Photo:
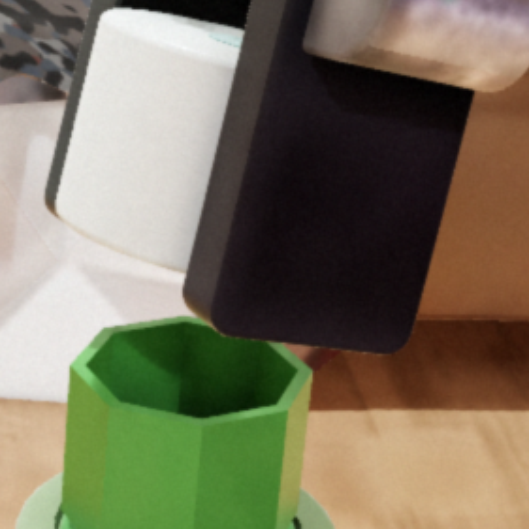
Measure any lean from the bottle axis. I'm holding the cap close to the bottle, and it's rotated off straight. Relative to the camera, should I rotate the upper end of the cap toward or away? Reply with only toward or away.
toward
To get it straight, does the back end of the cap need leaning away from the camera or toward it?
Toward the camera
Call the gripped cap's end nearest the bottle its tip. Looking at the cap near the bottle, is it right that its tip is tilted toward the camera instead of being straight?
Yes
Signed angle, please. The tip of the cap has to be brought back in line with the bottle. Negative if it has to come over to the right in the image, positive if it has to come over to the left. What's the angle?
-9°
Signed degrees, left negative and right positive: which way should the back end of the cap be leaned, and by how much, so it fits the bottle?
-9°
